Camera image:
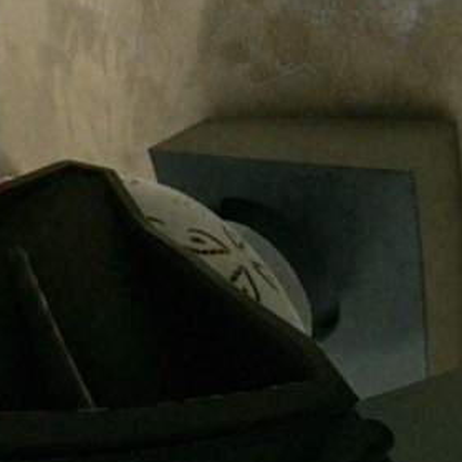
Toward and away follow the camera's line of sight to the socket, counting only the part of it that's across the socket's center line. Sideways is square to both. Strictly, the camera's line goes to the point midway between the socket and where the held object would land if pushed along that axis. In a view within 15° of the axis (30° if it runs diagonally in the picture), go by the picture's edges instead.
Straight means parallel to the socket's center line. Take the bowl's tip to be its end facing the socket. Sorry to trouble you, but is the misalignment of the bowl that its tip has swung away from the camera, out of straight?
No
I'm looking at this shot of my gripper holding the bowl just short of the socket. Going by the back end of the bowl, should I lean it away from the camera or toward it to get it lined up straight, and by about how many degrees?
Toward the camera, 2°
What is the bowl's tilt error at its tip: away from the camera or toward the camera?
The tip is off by 2° toward the camera.
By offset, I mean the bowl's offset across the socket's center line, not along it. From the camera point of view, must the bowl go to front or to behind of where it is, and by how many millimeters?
To behind, 7 mm
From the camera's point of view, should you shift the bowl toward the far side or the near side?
The far side
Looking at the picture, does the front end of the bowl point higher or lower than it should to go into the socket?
lower
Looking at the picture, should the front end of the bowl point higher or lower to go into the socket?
higher
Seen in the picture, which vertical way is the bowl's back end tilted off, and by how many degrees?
Up, 6°
